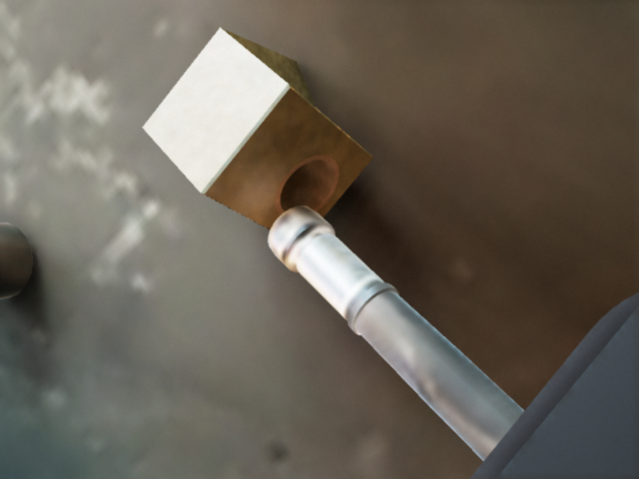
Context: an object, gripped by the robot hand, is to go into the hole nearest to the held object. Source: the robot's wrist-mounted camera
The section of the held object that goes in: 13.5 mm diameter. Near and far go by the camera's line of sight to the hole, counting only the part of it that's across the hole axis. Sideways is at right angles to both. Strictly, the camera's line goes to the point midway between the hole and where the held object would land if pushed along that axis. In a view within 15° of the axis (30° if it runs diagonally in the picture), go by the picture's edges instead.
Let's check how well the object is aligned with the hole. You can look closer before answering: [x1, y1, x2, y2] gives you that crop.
[110, 70, 460, 420]
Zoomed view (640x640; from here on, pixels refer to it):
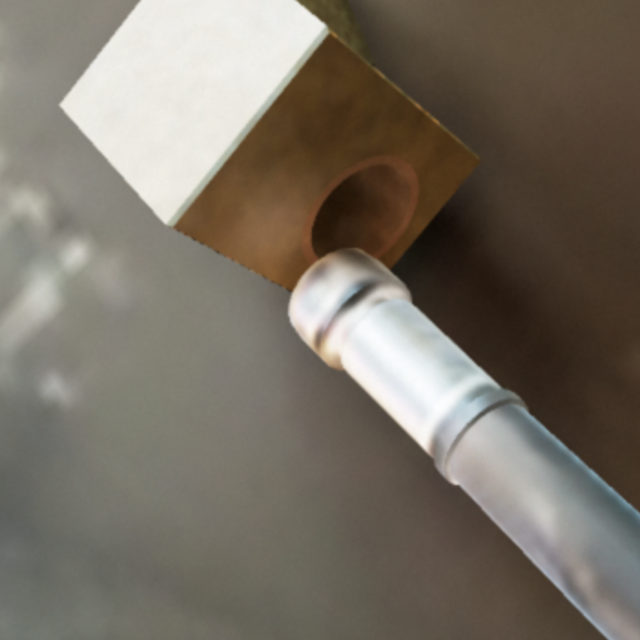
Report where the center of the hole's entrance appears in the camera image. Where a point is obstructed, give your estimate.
(361, 216)
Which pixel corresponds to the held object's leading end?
(327, 286)
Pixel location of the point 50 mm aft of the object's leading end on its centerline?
(601, 553)
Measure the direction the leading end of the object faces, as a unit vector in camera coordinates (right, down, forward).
[-0.59, -0.56, 0.58]
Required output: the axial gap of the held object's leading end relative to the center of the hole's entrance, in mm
6.9 mm
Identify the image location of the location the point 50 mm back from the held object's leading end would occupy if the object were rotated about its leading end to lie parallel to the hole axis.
(594, 562)
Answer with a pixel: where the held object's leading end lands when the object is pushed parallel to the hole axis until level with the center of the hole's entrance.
(297, 256)
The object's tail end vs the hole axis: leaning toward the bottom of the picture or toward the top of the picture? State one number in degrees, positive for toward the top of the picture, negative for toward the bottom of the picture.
1
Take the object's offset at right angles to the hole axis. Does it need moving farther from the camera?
Yes.
